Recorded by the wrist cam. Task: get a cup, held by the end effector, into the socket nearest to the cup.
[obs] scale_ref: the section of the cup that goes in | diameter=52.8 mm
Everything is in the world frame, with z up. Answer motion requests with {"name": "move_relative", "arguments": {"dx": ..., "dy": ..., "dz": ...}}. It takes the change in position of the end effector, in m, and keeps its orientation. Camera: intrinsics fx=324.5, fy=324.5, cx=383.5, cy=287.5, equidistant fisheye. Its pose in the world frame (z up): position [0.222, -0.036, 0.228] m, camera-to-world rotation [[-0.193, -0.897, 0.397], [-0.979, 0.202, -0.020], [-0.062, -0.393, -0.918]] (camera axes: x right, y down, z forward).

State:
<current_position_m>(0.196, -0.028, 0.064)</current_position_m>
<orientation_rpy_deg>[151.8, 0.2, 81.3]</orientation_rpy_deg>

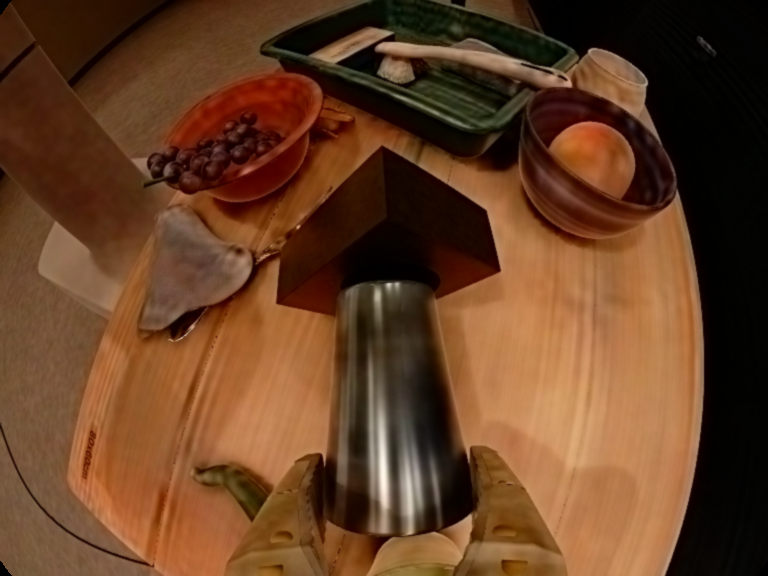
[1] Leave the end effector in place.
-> {"name": "move_relative", "arguments": {"dx": 0.000, "dy": 0.000, "dz": 0.000}}
